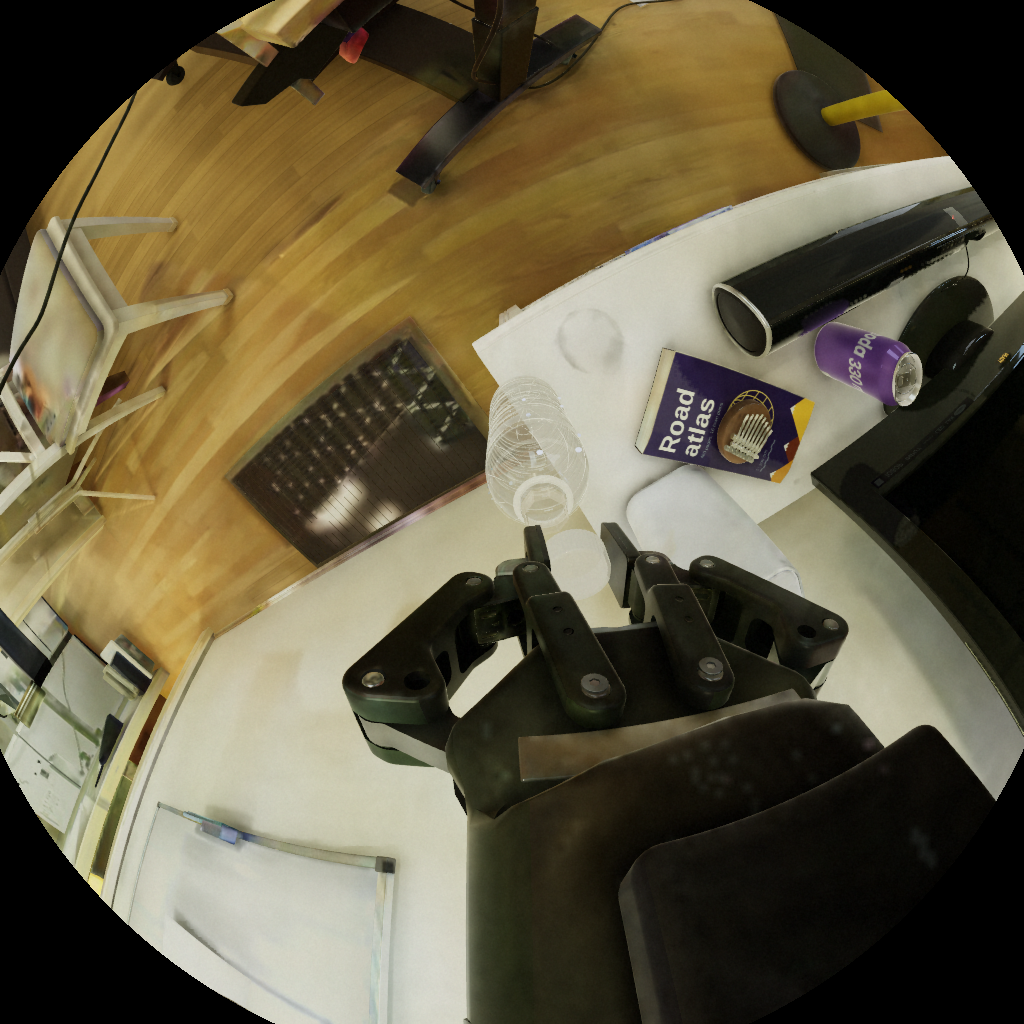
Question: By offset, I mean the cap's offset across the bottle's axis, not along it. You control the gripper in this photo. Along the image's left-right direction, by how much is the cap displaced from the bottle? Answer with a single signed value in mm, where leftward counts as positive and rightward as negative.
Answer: -8.2 mm

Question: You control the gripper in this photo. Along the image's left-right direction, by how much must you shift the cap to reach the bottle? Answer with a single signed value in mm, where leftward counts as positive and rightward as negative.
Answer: +8.2 mm
